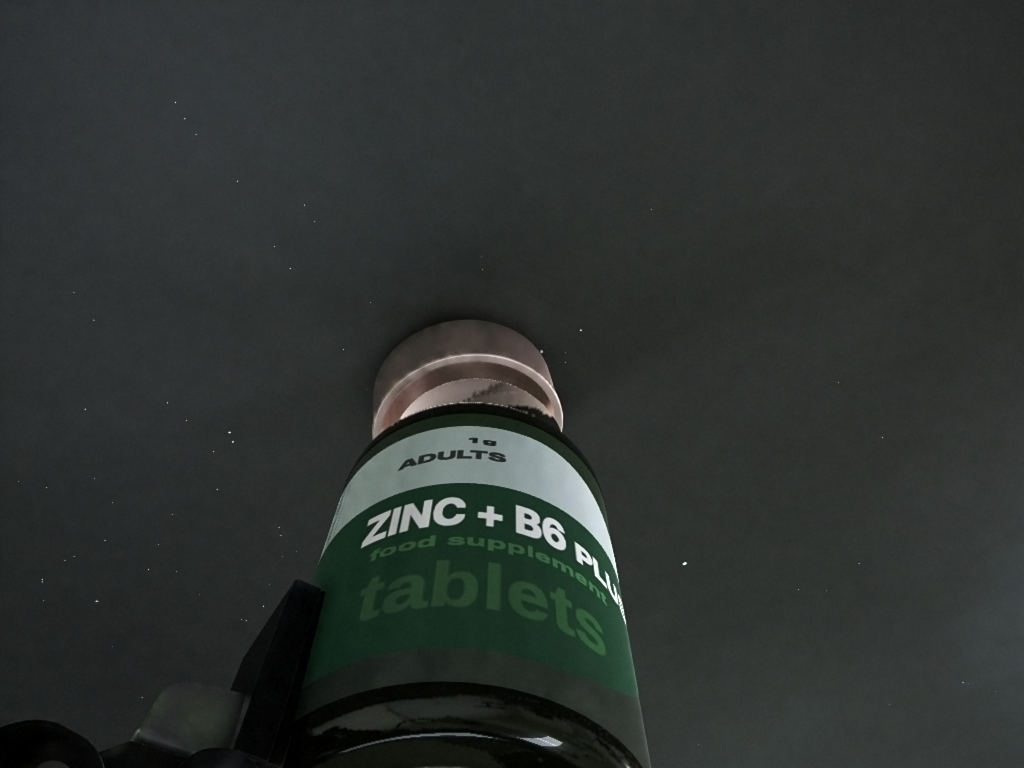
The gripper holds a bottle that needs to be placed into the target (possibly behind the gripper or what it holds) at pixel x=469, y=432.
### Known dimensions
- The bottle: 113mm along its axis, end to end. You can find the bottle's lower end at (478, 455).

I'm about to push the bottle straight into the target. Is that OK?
No. Swing the bottle's rear end 7° right and 10° away from the camera, pivoting on its leading end. Move the bottle 1.4 mm left and 2.8 mm toward the camera. Then slide it straight in.
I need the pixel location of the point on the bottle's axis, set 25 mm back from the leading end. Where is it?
(474, 509)
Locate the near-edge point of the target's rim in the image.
(457, 361)
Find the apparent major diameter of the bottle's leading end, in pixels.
174
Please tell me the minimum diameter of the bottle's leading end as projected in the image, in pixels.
147
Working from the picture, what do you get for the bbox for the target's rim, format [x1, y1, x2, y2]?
[380, 360, 554, 496]
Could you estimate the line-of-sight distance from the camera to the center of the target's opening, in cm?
22.0 cm
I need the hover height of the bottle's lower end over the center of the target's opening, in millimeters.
6.8
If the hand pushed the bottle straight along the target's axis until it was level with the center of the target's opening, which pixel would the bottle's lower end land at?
(475, 439)
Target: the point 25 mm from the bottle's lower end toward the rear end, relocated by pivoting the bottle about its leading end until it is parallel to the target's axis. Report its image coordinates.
(489, 521)
